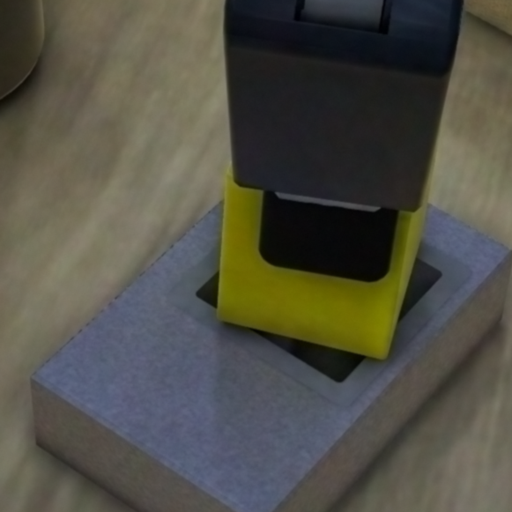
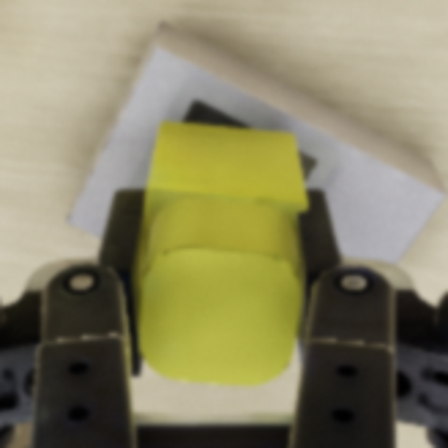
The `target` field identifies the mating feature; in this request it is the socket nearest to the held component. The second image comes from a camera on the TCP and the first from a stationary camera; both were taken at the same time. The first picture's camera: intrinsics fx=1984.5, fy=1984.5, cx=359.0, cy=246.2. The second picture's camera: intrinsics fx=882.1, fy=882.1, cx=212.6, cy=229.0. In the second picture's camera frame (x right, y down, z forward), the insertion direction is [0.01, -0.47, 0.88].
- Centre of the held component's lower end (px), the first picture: (321, 275)
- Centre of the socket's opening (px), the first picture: (320, 283)
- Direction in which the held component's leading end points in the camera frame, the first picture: [-0.10, 0.66, 0.75]
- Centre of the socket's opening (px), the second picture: (224, 186)
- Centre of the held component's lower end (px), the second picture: (221, 189)
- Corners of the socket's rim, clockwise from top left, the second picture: (194, 98), (318, 160), (251, 267), (132, 211)
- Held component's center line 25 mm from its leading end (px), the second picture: (220, 236)
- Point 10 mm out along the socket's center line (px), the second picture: (224, 205)
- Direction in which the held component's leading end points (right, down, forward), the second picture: [0.01, -0.44, 0.90]
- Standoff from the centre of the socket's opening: 1.5 mm
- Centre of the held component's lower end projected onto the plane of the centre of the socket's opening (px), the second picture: (221, 186)
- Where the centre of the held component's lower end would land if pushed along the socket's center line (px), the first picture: (320, 280)
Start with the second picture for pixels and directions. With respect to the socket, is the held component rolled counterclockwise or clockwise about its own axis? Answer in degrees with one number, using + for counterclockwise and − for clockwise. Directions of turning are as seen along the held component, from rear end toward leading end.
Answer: 22
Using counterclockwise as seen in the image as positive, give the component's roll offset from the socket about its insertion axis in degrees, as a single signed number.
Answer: 22
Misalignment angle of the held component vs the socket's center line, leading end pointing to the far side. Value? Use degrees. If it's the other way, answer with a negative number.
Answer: 2
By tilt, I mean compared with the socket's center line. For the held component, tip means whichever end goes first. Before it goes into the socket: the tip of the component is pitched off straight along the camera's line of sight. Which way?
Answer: Away from the lens
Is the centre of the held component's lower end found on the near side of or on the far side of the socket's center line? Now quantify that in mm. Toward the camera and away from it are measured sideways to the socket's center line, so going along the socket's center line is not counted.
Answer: 0.0 mm
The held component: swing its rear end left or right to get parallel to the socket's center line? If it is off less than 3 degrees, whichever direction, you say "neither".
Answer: neither
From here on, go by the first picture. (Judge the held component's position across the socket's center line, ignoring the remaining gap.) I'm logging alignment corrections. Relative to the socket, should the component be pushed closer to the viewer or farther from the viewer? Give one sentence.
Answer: It should be pushed closer to the viewer.
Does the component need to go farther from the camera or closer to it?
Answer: Closer to the camera, by 0.7 mm.
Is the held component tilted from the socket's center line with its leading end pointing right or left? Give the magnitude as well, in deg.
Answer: 2 degrees left
